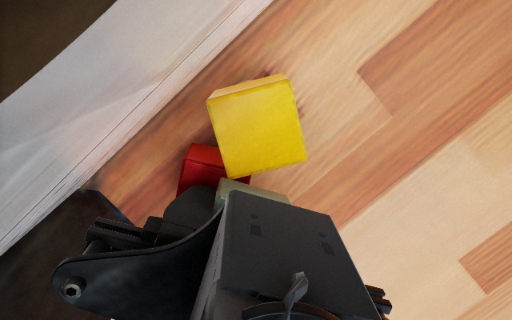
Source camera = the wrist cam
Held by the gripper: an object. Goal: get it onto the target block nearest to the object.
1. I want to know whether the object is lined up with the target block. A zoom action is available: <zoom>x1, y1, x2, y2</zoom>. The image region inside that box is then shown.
<zoom>120, 90, 350, 320</zoom>
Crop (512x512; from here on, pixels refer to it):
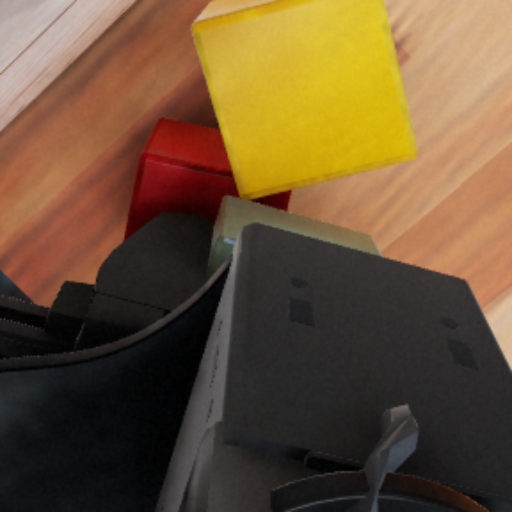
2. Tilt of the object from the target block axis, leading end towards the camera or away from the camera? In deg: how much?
away, 6 degrees
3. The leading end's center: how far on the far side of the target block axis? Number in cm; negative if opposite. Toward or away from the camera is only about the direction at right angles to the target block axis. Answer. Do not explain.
0.5
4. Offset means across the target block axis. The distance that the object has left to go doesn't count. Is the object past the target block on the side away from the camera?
Yes
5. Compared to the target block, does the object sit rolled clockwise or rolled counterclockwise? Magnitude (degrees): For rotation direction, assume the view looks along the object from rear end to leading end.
clockwise, 4 degrees
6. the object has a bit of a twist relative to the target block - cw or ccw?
cw
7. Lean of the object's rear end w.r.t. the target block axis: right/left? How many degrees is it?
right, 1 degree
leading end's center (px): [276, 285]
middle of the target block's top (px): [202, 239]
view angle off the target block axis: 22 degrees
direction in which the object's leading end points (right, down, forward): [-0.06, -0.19, 0.98]
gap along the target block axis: 0.8 cm
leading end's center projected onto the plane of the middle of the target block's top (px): [276, 268]
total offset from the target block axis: 1.6 cm
